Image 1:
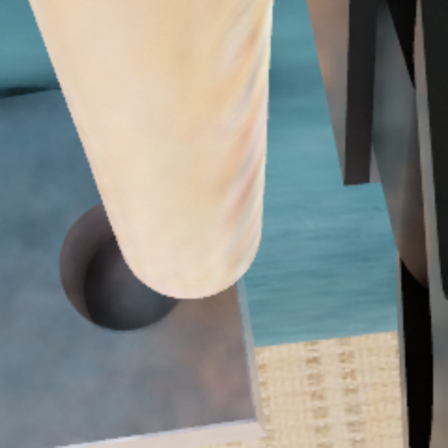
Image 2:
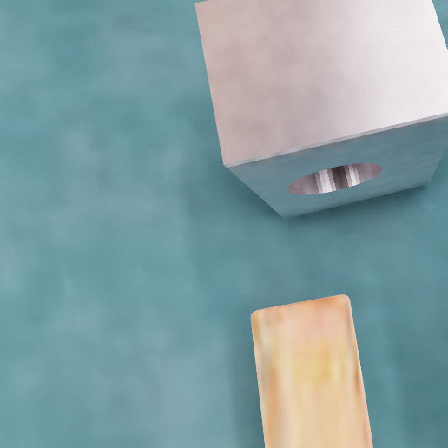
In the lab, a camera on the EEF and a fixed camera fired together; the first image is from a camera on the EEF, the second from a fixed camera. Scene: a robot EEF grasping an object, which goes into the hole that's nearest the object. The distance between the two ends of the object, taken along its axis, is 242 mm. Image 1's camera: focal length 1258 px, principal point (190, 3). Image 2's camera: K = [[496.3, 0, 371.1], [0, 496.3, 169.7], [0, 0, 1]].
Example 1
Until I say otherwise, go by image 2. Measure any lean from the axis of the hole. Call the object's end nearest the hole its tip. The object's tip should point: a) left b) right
a

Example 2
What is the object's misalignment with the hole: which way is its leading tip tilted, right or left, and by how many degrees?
Right, 4 degrees

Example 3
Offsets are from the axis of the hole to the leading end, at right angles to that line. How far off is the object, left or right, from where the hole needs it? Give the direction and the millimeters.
16 mm left

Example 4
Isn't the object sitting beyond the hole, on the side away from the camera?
No
